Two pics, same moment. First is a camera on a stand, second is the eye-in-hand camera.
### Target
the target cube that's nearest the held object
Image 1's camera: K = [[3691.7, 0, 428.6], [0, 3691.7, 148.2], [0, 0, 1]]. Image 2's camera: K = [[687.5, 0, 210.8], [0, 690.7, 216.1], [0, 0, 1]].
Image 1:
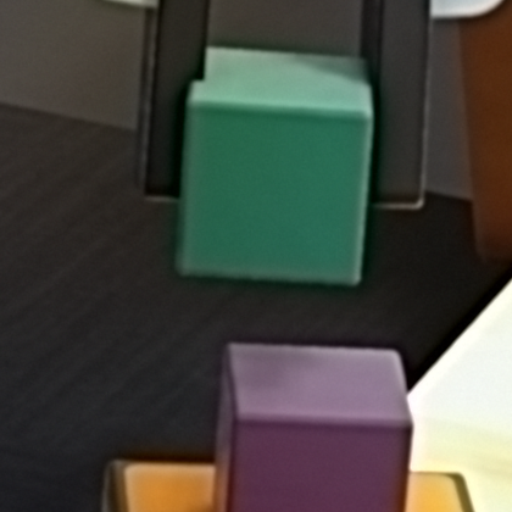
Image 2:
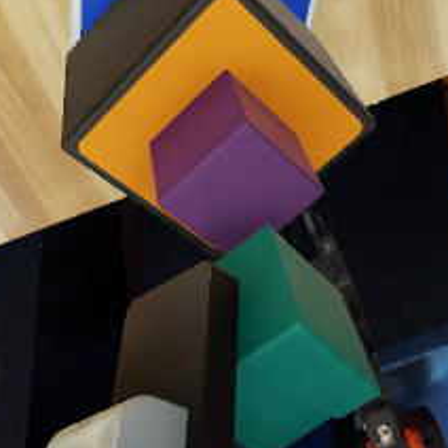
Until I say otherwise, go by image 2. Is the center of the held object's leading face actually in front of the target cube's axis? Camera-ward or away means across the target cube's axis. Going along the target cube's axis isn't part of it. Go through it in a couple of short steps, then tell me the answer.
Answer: Image 2: leading end at [254, 295], target cube at [242, 199]
Image 1: leading end at [267, 249], target cube at [318, 381]
Let g be the gap along the axis, d the offset away from image 2's camera, and s the offset to the right in image 2
s ≈ -3.2 mm
In image 2 it looks 18.3 mm out along the axis: 0.59 g + 0.81 d + 0.02 s = 18.3
In image 1 it looks 17.8 mm out along the axis: 0.92 g + 0.16 d - 0.37 s = 17.8
Solving: g = 16.2 mm, d = 10.9 mm
Answer: No
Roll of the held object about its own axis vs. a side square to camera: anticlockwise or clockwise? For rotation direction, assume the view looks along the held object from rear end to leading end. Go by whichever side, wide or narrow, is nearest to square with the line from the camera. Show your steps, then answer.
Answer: Across its leading end, its midline runs from [205, 328] to [306, 259]
Square to the camera, that would run from [191, 311] to [317, 278]
So it's rolled about 27° anticlockwise
Answer: Anticlockwise
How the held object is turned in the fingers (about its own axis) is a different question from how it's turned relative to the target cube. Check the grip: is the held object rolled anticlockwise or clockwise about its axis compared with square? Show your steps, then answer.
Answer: Across its leading end, its midline runs from [205, 328] to [306, 259]
Square in the fingers, that would run from [209, 331] to [302, 255]
So it's rolled about 5° clockwise
Answer: Clockwise
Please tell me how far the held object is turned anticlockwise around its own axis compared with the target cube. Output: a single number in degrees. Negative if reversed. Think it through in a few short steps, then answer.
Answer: Across its leading end, its midline runs from [205, 328] to [306, 259]
Matched to the target cube, that would run from [208, 330] to [303, 256]
So it's rolled about 4° clockwise
Answer: -4
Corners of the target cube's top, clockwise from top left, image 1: [223, 341], [399, 349], [417, 423], [232, 415]
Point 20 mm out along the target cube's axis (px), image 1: [330, 249]
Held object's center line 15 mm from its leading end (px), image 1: [275, 148]
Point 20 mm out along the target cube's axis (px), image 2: [262, 262]
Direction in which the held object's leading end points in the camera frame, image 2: [-0.13, -0.60, 0.79]
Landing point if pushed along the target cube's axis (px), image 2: [239, 243]
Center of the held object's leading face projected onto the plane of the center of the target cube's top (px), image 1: [258, 356]
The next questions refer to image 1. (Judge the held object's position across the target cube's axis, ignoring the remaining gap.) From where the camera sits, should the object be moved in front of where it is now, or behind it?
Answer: in front
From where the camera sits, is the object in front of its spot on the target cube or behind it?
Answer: behind
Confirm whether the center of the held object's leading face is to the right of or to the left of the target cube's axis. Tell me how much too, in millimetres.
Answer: 8.6 mm left
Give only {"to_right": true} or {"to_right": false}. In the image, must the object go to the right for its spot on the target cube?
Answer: {"to_right": true}
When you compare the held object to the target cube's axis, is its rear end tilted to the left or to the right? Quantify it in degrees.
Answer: 1° left
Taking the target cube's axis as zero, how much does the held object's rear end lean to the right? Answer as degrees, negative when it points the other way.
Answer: -1
